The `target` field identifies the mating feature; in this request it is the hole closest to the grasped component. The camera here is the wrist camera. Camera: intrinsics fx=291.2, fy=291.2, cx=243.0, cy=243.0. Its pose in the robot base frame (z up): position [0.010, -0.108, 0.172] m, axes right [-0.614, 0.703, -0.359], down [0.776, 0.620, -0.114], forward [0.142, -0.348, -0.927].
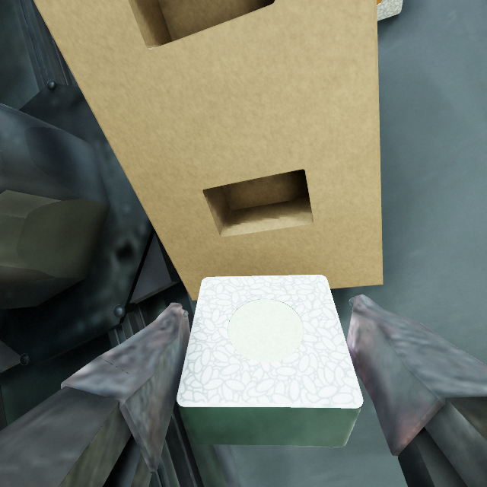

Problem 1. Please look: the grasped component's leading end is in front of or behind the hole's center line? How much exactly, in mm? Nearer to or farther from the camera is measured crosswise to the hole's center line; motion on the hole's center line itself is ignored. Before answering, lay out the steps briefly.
Leading end at [263, 298], hole at [258, 206]
Gap along the axis ≈ 31.0 mm
Pushed straight in, it lands at [271, 242]
Its miss has a component of 32.4 px away from the viewer
Scale that way ≈ 2.17 px/mm
Offset = 32.4 / 2.17 = 14.9 mm
=> Behind, 14.9 mm
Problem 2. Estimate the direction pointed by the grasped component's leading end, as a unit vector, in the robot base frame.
[-0.38, -0.63, -0.68]
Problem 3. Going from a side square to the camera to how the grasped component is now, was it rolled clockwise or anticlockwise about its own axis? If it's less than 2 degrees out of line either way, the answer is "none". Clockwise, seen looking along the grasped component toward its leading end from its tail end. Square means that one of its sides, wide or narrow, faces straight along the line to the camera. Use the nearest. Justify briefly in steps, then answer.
Across its leading end, its midline runs from [207, 299] to [321, 298]
Square to the camera, that would run from [207, 300] to [321, 297]
So it's rolled about 0°
=> none
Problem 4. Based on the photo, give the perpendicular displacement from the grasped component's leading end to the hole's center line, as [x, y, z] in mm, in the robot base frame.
[-7.8, -9.3, 11.5]
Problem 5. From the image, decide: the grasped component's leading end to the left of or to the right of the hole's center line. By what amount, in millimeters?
Right, 7.6 mm
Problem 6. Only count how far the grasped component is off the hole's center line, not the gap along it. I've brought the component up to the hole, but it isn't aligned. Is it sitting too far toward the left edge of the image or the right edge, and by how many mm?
The right edge, 7.6 mm
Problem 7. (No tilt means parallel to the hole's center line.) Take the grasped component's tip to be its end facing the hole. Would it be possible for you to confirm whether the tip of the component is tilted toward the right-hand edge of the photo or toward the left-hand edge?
It is tilted toward the left-hand edge.
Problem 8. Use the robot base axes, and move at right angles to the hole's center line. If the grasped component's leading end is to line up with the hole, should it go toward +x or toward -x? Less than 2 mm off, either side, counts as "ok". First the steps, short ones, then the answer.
Move to the right ≈ -7.6 mm, along [-0.47, 0.82, -0.32]
Move away from the viewer ≈ -14.9 mm, along [0.76, 0.20, -0.61]
x: -7.6 × -0.47 + -14.9 × 0.76 = -7.8 mm
=> -x
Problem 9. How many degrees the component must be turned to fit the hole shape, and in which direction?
13° counterclockwise
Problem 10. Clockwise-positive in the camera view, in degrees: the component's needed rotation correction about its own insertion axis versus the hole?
-13°
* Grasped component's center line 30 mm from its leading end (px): [266, 395]
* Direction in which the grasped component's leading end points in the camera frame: [0.03, -0.61, 0.79]
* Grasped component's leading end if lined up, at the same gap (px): [245, 259]
